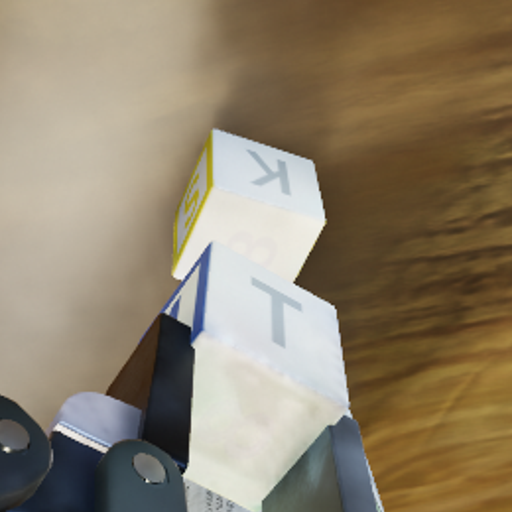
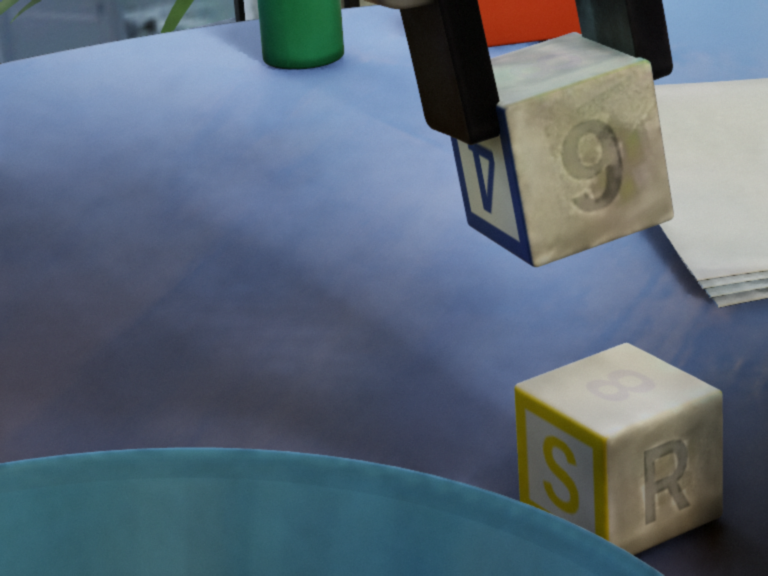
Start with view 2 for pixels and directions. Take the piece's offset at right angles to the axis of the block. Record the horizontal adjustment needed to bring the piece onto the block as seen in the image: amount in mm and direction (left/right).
8.2 mm right
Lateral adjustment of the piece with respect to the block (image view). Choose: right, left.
Right
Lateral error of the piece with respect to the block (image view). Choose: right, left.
Left
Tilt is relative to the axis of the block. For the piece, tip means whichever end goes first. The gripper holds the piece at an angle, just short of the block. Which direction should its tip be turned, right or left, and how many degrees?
Left, 7 degrees
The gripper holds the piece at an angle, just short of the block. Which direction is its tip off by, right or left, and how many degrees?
Right, 7 degrees
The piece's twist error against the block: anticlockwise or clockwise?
The twist error is clockwise.
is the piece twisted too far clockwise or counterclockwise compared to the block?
clockwise
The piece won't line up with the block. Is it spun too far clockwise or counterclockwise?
It's spun 10° too far clockwise.
